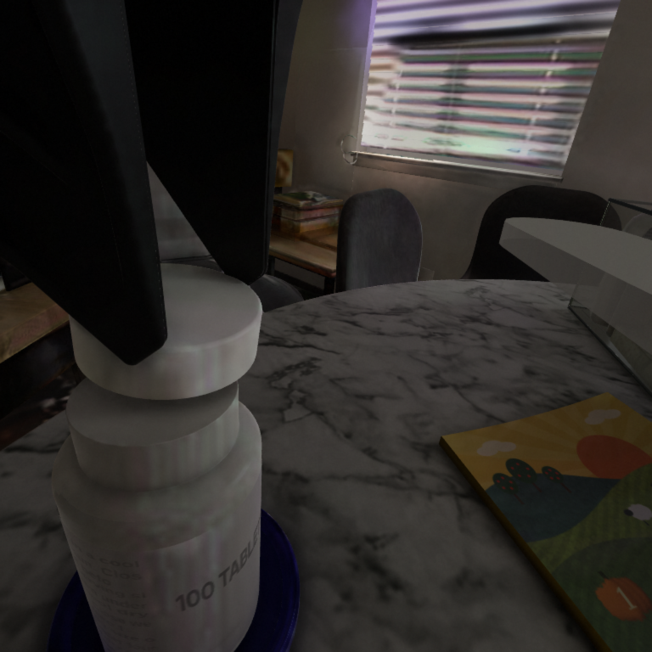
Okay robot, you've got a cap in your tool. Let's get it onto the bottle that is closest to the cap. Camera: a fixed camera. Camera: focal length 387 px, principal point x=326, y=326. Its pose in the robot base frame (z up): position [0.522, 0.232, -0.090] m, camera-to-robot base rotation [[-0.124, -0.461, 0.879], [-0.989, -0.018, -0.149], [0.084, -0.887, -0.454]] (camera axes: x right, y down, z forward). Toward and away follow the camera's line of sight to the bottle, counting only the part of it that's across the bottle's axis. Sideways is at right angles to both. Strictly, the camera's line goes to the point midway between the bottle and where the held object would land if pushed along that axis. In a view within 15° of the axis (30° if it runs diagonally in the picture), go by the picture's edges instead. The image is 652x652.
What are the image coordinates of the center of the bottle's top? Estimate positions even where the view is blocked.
x=157, y=389
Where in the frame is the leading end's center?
x=172, y=344
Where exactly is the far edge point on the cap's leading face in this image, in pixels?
x=166, y=304
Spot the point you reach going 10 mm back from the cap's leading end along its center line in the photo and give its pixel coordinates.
x=172, y=314
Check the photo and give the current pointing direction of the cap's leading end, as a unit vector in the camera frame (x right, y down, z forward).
[-0.18, 0.84, 0.50]
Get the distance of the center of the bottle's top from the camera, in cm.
11.0 cm
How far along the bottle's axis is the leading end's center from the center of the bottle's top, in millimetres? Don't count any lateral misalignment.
5.4 mm
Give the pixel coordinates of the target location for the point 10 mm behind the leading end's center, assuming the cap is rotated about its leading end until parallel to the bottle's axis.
x=169, y=312
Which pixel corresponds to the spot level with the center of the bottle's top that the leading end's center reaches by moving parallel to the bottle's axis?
x=174, y=360
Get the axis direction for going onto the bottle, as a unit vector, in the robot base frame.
[0.00, 0.00, -1.00]
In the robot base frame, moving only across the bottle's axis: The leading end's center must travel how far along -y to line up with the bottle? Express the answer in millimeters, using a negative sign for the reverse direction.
-1.3
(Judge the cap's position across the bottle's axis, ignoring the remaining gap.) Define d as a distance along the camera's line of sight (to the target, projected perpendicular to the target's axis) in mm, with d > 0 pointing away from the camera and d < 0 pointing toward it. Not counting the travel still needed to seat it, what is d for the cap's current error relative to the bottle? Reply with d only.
12.6
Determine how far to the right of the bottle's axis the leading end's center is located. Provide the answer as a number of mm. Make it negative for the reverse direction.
5.1
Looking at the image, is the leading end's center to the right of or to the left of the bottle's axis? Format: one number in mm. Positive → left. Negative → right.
-5.1
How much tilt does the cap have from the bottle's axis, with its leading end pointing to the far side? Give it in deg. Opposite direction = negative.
6
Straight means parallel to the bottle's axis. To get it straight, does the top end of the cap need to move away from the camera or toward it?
Away
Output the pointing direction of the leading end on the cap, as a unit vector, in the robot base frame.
[0.07, 0.09, -0.99]
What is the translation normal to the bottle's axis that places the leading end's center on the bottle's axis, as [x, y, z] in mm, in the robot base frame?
[-13.5, 1.3, 0.0]
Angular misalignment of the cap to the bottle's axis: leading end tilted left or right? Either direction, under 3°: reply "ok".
left
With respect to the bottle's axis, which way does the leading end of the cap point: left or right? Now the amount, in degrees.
4° left
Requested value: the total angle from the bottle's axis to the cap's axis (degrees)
7
